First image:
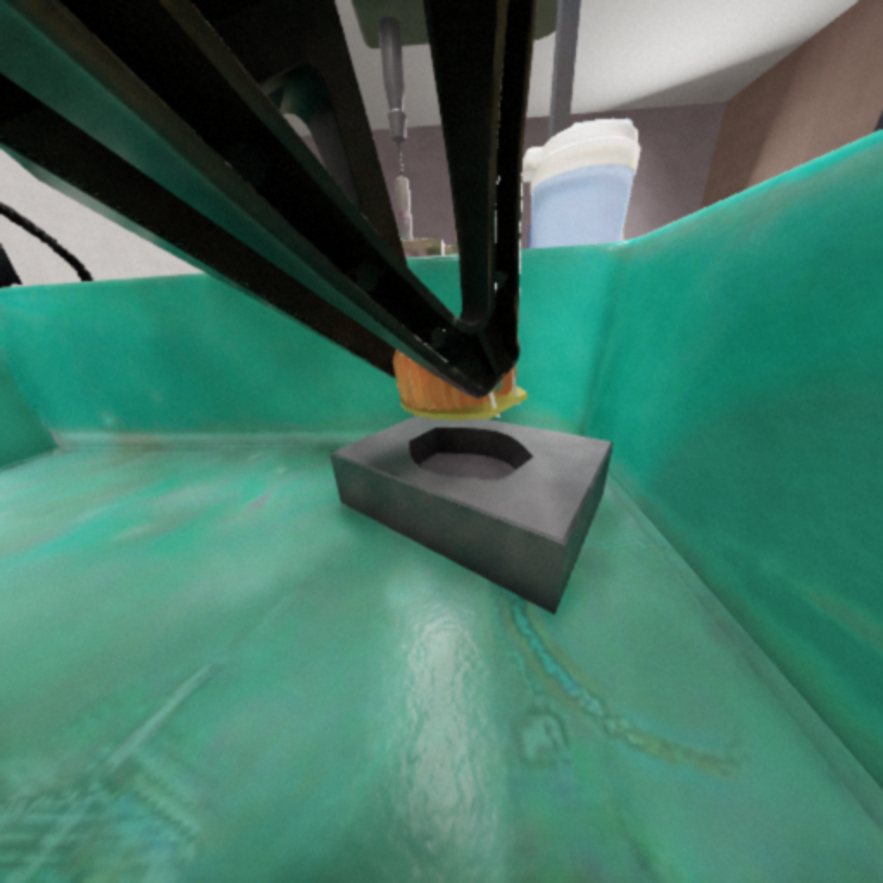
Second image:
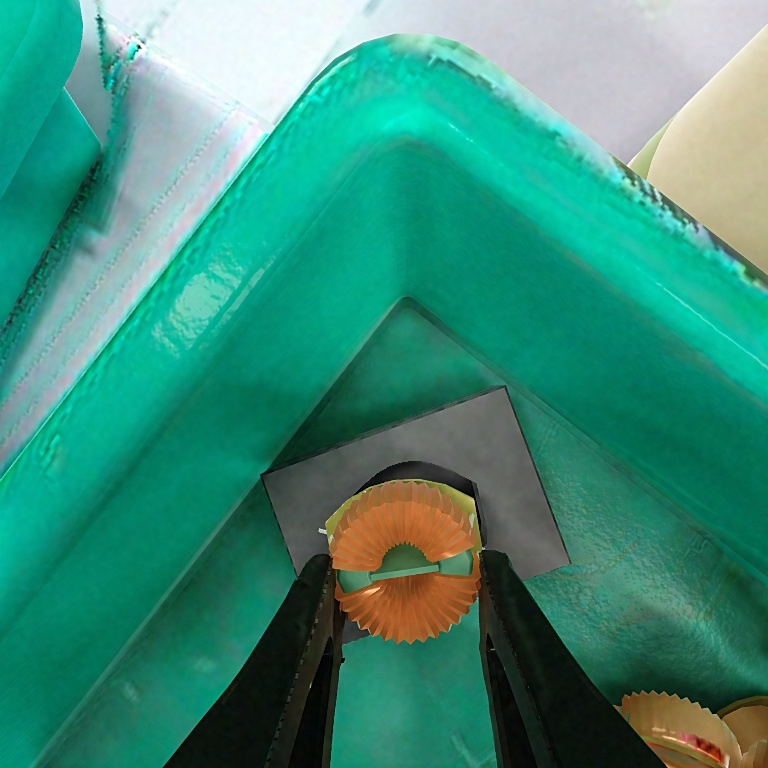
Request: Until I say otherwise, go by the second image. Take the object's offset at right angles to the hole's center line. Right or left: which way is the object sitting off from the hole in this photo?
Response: left
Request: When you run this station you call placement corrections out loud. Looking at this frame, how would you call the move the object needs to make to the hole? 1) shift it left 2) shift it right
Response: 2
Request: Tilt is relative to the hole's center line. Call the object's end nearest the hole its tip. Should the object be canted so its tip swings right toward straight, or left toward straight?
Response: Left
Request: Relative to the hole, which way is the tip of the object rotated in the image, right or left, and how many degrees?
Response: Right, 2 degrees
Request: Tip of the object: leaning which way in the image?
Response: Right
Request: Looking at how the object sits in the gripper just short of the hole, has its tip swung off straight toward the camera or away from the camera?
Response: Its tip has swung 5° toward the camera.
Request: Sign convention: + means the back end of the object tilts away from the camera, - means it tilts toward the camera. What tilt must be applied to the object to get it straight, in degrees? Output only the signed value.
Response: -5
